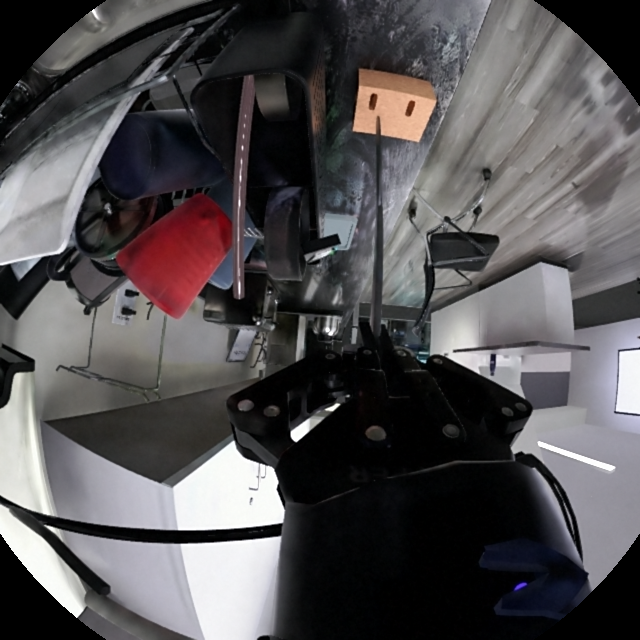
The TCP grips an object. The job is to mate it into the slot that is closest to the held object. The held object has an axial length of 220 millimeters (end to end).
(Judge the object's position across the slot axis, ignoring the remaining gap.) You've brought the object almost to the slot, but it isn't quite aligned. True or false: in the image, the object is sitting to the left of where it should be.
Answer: False
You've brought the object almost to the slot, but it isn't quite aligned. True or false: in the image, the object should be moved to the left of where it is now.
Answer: True
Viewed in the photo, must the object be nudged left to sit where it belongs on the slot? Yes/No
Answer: Yes
